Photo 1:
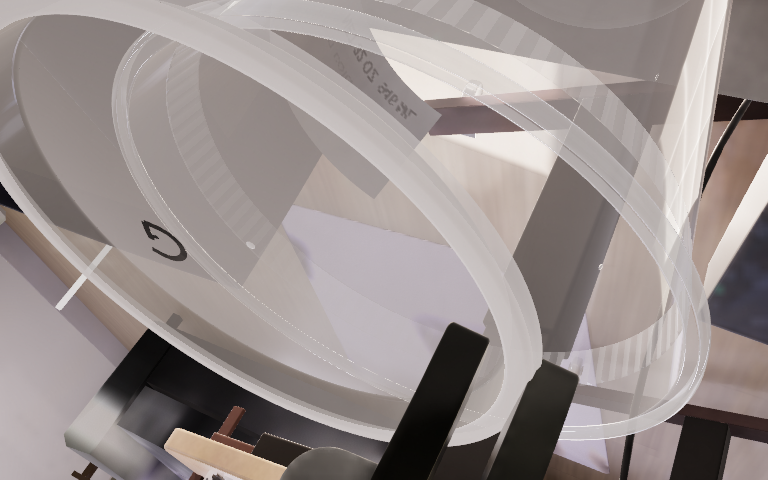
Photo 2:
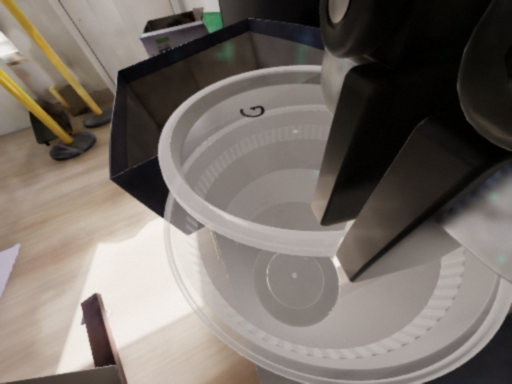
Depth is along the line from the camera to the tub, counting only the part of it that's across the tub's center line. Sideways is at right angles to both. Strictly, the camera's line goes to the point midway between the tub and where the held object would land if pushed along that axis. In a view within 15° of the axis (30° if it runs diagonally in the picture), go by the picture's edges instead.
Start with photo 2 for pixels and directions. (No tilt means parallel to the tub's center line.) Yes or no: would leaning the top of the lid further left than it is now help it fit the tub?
yes
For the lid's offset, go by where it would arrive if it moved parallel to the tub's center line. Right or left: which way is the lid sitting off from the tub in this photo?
left
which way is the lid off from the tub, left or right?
left
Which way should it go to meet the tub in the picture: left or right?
Right
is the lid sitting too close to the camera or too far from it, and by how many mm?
too far from the camera, 23 mm
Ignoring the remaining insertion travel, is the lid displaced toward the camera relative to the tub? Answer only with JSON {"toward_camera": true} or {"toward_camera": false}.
{"toward_camera": false}
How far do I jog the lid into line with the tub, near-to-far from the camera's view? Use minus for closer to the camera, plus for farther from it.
-23 mm
